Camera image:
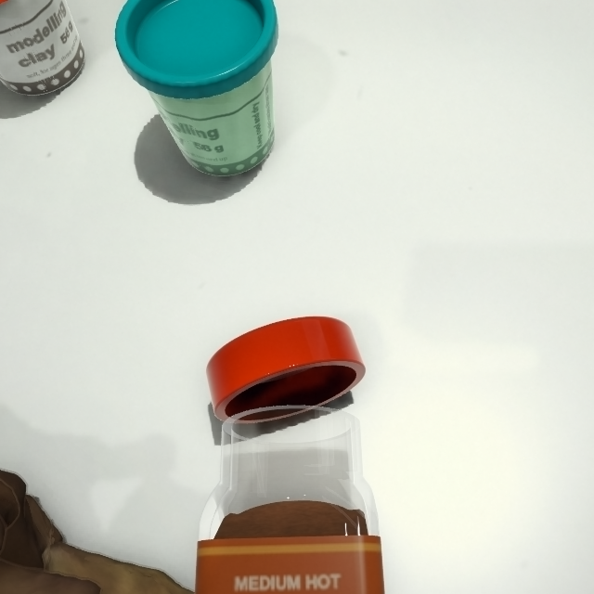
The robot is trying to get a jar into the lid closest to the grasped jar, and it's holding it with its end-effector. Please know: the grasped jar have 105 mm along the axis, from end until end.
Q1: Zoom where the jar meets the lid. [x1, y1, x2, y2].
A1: [150, 284, 460, 594]
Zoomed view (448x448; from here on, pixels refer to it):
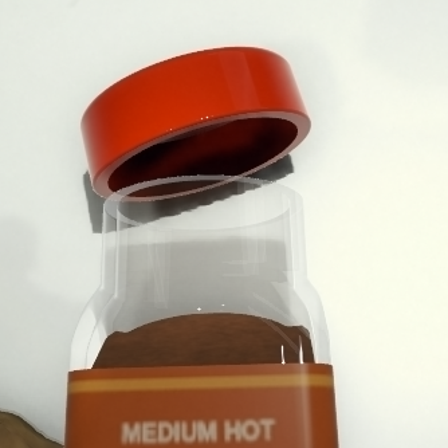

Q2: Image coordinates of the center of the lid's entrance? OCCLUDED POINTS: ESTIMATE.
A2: (203,158)

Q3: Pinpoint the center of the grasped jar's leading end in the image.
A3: (203,205)

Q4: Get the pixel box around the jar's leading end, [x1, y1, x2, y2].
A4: [104, 174, 303, 230]

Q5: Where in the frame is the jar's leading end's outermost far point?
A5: (210,230)

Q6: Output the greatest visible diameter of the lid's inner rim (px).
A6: 199 px

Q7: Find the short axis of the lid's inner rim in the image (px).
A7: 56 px

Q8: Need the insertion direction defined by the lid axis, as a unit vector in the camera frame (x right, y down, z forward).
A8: [-0.27, -0.87, 0.42]

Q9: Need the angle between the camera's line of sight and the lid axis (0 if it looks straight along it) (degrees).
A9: 74 degrees

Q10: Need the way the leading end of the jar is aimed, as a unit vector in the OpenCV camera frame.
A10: [-0.02, -0.89, 0.46]

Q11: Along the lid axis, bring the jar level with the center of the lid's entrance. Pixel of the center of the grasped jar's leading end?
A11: (191,161)

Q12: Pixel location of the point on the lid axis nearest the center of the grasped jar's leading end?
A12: (216,202)

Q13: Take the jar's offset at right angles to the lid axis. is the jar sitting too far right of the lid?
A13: no

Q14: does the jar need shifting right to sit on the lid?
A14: yes

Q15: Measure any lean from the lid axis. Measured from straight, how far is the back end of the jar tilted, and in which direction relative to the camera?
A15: 3°, toward the camera

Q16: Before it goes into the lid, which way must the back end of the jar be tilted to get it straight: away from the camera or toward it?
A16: The back end must be tilted 3° away from the camera.
